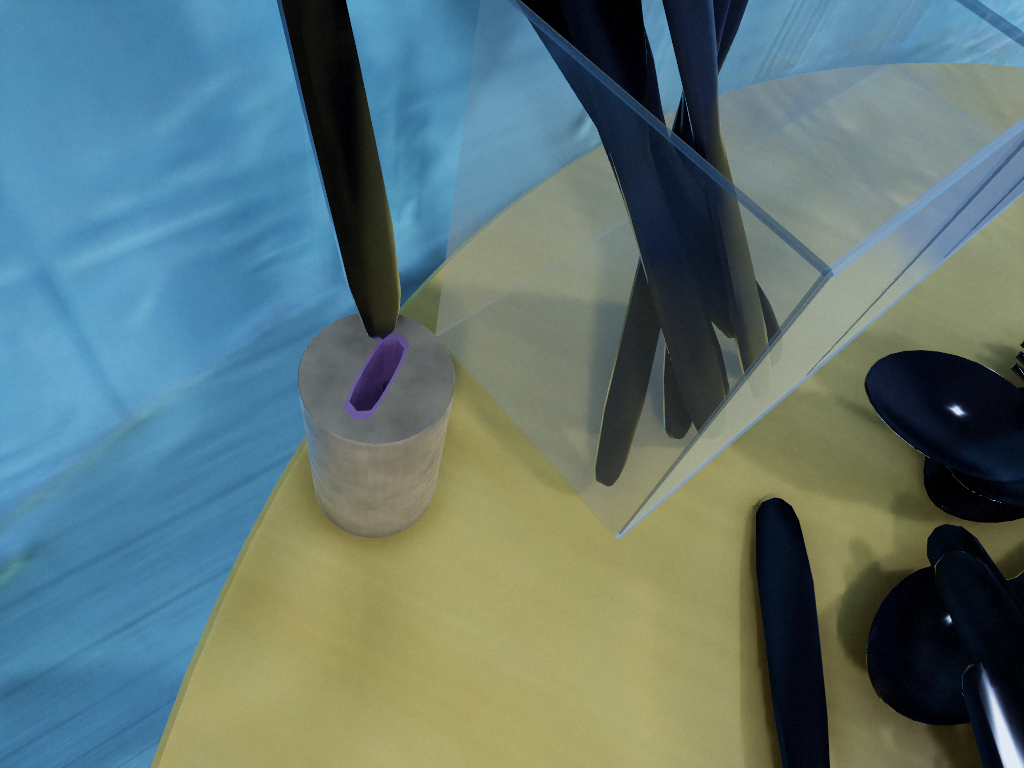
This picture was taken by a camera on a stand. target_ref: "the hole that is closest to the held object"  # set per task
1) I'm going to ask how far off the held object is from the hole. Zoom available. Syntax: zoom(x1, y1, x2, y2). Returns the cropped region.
zoom(240, 100, 620, 480)
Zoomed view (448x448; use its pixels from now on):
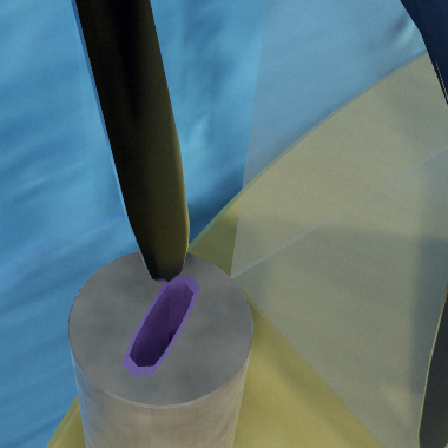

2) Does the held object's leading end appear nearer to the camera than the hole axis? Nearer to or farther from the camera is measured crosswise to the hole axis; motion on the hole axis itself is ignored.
No

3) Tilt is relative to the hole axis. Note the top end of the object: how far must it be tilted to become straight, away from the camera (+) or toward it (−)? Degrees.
-3°

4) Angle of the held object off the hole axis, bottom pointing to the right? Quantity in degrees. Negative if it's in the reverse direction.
8

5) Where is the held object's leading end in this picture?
(172, 268)

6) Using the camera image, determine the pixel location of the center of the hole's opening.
(162, 323)

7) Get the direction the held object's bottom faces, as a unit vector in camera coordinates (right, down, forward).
[-0.01, 0.54, 0.84]

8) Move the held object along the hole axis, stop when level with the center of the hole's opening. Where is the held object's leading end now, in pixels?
(171, 296)

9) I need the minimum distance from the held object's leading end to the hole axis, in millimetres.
5 mm
